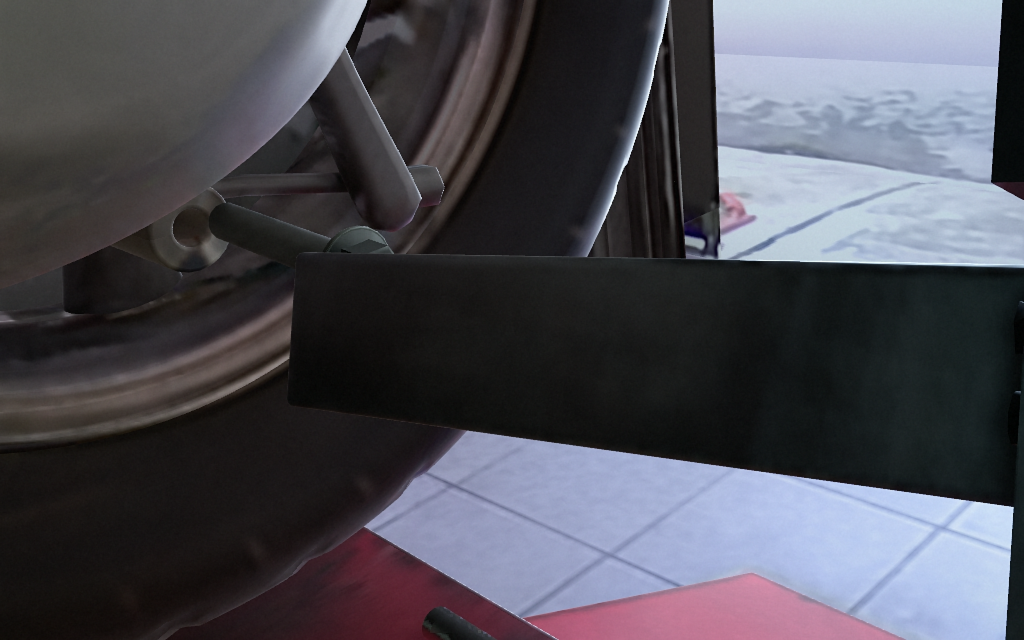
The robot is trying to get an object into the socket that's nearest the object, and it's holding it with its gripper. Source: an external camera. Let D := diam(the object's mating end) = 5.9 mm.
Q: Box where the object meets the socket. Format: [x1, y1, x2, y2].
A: [120, 80, 320, 280]
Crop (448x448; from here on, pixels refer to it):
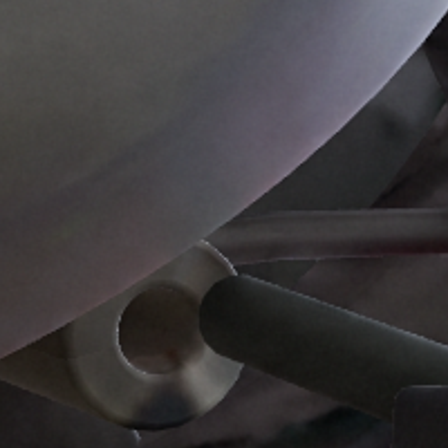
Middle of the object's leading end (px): [231, 314]
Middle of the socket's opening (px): [162, 332]
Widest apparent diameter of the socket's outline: 88 px
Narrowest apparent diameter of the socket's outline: 80 px
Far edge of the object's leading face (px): [266, 325]
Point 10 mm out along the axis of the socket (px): [229, 353]
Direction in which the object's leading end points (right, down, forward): [-0.69, -0.26, 0.67]
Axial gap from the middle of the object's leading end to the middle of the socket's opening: 11.1 mm
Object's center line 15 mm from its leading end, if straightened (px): [344, 347]
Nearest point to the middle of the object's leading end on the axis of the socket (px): [237, 356]
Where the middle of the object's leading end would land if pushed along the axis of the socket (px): [155, 291]
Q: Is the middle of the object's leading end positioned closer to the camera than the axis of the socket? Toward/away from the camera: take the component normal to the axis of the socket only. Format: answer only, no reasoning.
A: Yes
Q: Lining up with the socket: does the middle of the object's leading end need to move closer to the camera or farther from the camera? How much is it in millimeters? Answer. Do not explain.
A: 1.4 mm farther
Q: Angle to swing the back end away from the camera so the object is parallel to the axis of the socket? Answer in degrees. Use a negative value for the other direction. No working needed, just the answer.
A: -3
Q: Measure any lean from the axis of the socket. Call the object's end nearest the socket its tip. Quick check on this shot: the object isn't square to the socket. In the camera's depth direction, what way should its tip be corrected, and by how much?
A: Away from the camera, 3°
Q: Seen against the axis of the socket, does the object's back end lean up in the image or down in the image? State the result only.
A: Down
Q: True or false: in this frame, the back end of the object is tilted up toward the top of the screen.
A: False
